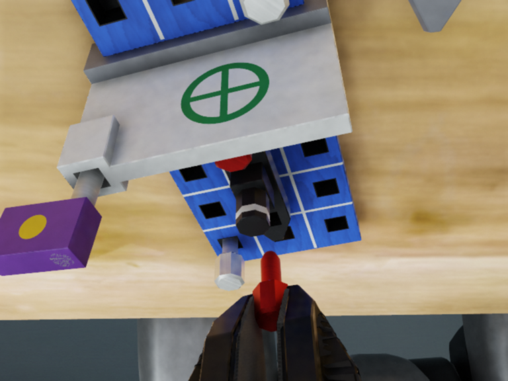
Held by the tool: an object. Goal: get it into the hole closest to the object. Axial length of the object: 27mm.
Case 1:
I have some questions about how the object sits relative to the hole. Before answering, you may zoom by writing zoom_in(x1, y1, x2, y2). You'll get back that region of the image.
zoom_in(190, 150, 390, 350)
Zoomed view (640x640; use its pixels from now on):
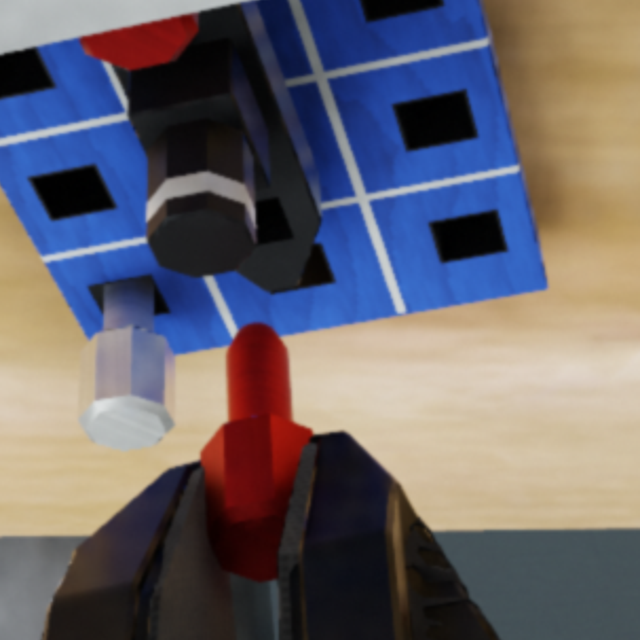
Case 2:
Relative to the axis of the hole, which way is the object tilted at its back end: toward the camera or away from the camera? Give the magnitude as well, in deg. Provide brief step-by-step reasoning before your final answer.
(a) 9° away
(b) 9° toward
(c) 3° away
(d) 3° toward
Leading end at (256, 335)
20 mm back along its center line: (263, 488)
If it were straight, that would be at (262, 507)
The difference has a component of 16.6 px toward the camera
At about 5.57 px/mm, that's 16.6 / 5.57 = 3.0 mm
Its back end leans asin(3.0 / 20) = 9° that way, so its leading end points away from the camera
So: b
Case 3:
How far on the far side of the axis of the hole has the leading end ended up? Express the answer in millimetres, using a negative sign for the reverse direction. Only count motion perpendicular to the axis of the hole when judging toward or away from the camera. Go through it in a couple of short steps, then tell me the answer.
Leading end at (256, 335), hole at (253, 224)
Gap along the axis ≈ 21.2 mm
Pushed straight in, it lands at (250, 177)
Its miss has a component of 46.2 px toward the camera
Scale that way ≈ 5.78 px/mm
Offset = 46.2 / 5.78 = 8.0 mm
So: -8.0
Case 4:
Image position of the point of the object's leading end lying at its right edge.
(281, 334)
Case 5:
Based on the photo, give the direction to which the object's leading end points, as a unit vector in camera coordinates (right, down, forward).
[-0.01, -0.63, 0.78]
